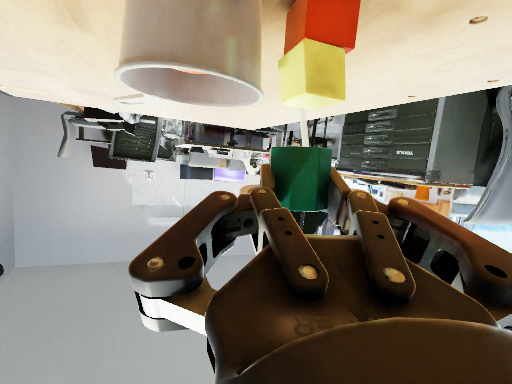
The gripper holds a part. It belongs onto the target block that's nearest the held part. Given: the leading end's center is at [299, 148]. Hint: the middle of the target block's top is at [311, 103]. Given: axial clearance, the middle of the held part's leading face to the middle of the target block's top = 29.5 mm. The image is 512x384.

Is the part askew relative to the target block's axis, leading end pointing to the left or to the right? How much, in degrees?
left, 3 degrees

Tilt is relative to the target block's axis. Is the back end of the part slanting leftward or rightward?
It slants rightward.

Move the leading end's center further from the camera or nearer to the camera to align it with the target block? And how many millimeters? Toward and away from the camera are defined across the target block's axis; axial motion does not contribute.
Can't tell exactly from this view: probably between 0.0 mm and 12.0 mm further. I'd look again from closer, or from another side.

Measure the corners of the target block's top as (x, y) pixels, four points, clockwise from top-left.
[280, 104], [306, 93], [346, 101], [314, 110]

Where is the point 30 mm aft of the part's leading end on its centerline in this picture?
[297, 195]

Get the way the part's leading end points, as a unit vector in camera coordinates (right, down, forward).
[0.03, -0.99, -0.10]

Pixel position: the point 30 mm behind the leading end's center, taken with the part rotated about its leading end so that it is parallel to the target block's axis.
[294, 194]

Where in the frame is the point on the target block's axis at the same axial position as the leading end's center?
[306, 149]

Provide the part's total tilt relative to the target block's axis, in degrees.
3 degrees
